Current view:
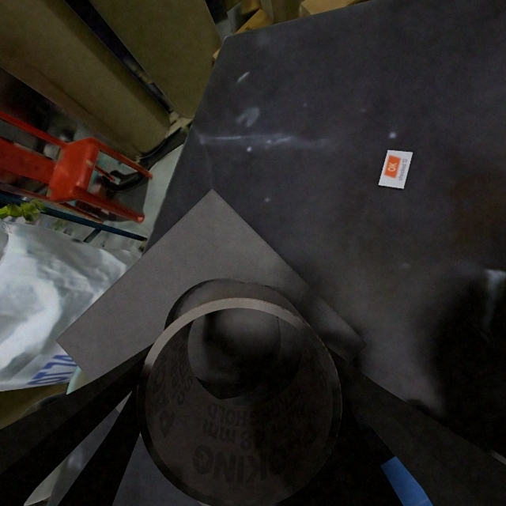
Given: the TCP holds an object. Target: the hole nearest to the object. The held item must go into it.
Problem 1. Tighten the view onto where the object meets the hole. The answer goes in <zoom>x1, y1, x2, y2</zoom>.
<zoom>100, 190, 390, 480</zoom>
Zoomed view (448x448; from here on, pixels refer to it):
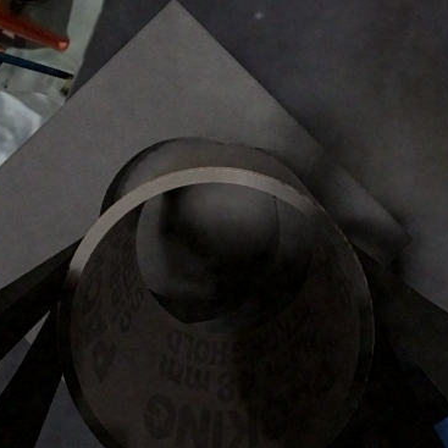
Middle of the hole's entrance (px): (188, 228)
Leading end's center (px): (224, 242)
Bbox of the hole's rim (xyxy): [98, 136, 279, 323]
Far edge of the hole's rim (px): (162, 319)
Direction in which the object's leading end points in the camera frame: [0.01, 0.04, 1.00]
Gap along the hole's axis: 10.1 mm
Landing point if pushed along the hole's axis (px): (225, 232)
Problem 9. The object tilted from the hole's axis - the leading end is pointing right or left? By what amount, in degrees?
1 degree left
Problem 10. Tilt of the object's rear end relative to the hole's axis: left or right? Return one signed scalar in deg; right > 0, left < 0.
1
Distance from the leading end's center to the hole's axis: 17.3 mm
